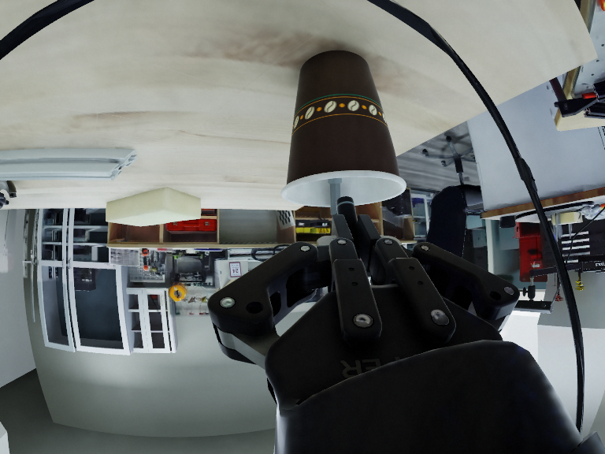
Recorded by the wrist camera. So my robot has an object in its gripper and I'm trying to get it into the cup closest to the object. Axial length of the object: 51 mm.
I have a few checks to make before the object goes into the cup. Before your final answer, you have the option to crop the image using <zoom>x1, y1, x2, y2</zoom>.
<zoom>210, 70, 460, 320</zoom>
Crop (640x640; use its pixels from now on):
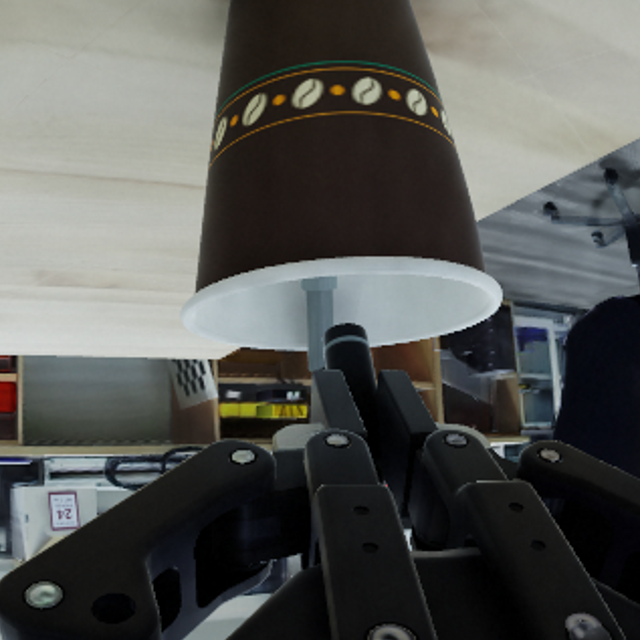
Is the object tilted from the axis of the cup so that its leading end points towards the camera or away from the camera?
Away
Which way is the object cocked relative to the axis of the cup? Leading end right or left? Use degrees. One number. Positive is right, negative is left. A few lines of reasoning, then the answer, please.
Leading end at (344, 336)
20 mm back along its center line: (353, 397)
If it were straight, that would be at (348, 407)
The difference has a component of 5.1 px right
At about 3.69 px/mm, that's 5.1 / 3.69 = 1.4 mm
Its back end leans asin(1.4 / 20) = 4° that way, so its leading end points left
Final answer: -4
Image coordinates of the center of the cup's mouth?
(342, 319)
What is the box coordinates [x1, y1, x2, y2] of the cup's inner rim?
[192, 274, 491, 348]
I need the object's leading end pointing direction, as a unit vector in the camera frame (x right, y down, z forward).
[-0.03, -0.86, 0.51]
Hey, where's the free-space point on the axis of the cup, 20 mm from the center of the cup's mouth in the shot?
(347, 391)
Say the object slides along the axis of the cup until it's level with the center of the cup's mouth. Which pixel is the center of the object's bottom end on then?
(343, 322)
